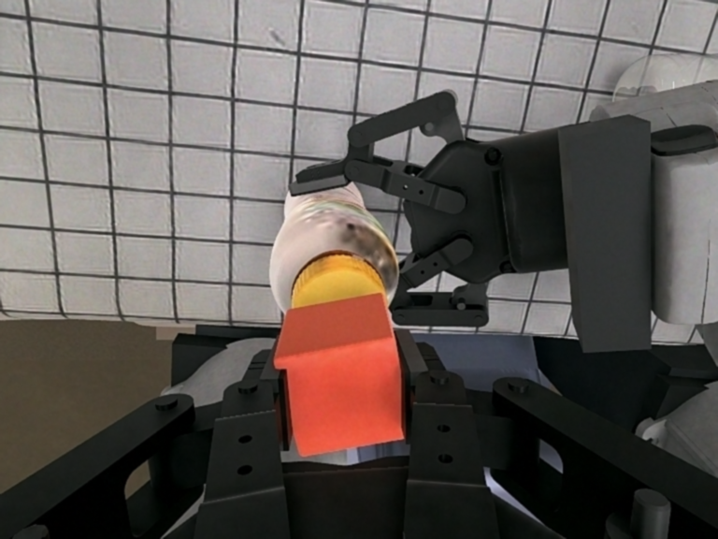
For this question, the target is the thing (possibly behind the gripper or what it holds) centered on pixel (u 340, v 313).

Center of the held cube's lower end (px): [343, 343]
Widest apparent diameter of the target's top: 95 px
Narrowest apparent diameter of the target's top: 85 px
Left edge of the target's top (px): [293, 320]
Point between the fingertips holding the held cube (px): [344, 365]
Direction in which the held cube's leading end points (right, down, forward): [-0.05, -0.33, 0.94]
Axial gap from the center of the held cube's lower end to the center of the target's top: 14.2 mm
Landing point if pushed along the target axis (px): [341, 325]

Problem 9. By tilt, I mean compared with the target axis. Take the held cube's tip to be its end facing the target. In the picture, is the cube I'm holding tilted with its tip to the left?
No

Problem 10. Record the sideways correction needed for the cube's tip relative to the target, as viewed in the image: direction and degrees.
Left, 3.2°

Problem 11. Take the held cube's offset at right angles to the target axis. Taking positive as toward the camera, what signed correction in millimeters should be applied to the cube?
+5.2 mm

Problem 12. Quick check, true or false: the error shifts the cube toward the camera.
False

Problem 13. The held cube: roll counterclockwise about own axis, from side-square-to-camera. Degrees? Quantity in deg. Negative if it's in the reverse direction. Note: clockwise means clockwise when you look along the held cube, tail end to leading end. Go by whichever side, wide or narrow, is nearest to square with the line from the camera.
9.4
